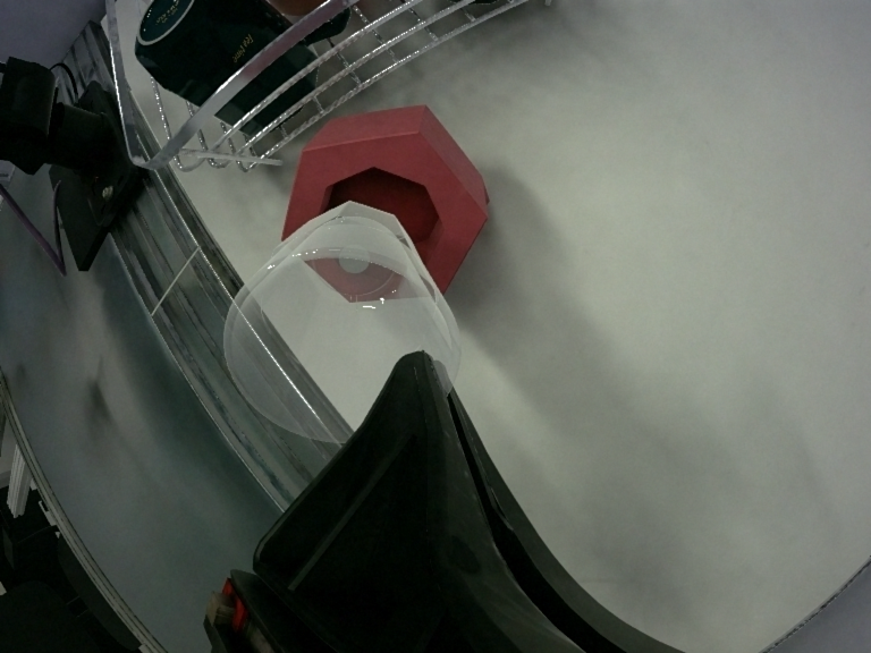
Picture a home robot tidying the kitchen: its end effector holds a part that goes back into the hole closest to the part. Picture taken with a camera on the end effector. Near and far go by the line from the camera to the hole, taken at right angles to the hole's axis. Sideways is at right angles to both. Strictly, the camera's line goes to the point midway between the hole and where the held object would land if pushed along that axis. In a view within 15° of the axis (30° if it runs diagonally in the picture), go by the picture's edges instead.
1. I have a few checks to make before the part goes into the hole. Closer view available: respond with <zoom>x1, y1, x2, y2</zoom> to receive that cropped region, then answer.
<zoom>190, 50, 650, 510</zoom>
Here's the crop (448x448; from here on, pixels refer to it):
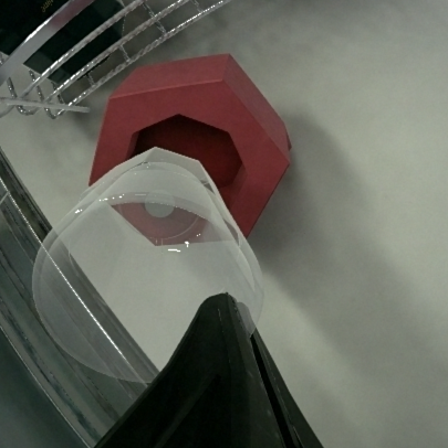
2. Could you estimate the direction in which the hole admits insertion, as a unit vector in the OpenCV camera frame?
[0.04, -0.70, 0.72]
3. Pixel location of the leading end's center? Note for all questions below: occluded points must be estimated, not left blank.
[160, 201]
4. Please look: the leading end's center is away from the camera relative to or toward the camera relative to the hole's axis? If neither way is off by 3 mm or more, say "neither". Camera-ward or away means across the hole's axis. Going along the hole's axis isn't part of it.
Away
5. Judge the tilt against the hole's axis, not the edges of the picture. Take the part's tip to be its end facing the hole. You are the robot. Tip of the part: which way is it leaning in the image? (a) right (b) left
b
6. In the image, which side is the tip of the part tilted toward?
Left
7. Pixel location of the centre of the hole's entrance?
[182, 173]
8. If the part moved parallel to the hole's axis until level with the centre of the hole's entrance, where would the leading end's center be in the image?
[164, 187]
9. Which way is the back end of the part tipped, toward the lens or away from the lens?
Toward the lens
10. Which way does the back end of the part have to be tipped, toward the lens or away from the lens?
Away from the lens
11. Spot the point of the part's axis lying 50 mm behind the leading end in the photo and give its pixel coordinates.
[151, 263]
